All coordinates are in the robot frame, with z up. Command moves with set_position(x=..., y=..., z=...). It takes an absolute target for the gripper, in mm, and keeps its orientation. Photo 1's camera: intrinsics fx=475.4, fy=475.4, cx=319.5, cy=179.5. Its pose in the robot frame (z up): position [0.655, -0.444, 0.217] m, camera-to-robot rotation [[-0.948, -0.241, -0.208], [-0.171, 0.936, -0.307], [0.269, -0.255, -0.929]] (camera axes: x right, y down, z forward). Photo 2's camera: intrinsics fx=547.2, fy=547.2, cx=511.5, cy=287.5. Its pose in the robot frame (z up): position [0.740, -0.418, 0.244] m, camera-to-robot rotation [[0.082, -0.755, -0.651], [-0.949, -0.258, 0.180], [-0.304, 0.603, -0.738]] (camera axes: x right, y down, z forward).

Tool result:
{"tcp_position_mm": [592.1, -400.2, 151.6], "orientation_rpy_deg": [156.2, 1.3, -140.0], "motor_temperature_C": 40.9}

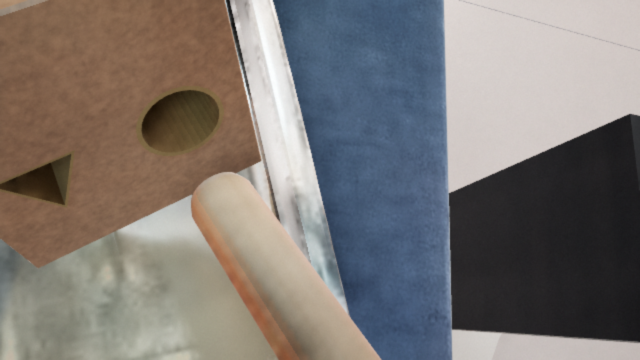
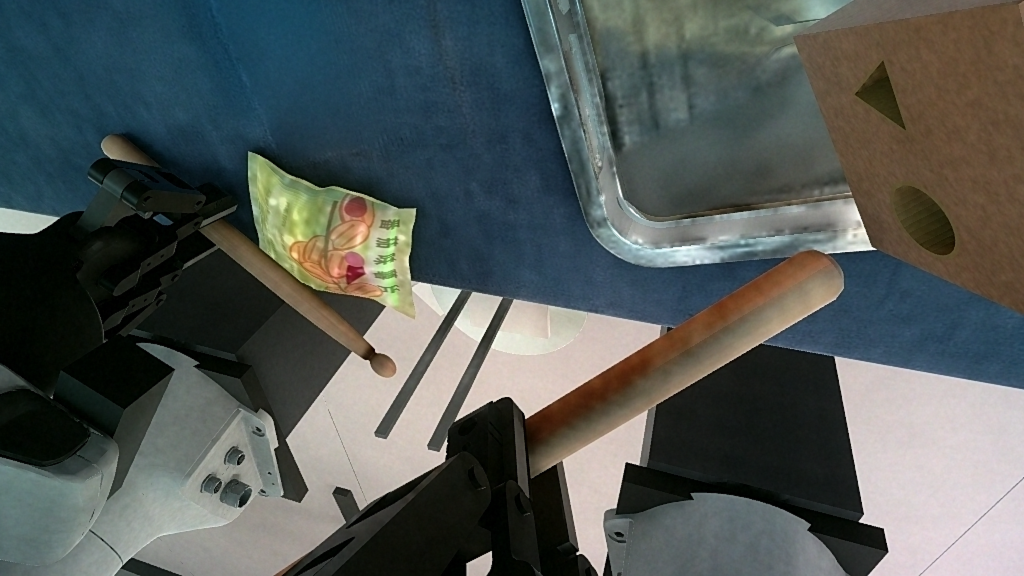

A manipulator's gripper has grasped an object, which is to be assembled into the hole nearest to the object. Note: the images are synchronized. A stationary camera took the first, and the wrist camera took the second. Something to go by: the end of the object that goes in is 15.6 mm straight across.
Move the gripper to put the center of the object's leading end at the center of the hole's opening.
set_position(x=604.5, y=-419.0, z=139.1)
